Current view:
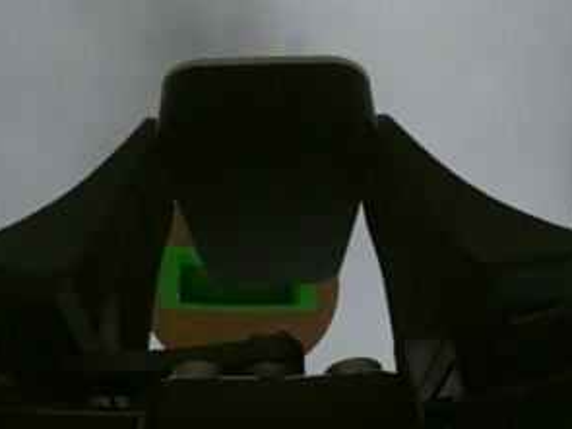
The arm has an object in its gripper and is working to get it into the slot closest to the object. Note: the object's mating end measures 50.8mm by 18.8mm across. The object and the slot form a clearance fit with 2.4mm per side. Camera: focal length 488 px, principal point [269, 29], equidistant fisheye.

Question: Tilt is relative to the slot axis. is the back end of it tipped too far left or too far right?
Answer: left
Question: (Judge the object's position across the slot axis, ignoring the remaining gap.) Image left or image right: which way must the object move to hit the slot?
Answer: Image left
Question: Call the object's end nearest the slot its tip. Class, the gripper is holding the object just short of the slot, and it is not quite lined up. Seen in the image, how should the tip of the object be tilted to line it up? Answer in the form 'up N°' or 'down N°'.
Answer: up 5.1°
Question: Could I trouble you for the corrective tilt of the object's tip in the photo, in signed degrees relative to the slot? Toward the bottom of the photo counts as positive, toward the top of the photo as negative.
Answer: -5.1°
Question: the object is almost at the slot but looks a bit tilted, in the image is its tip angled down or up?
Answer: its tip is angled down.
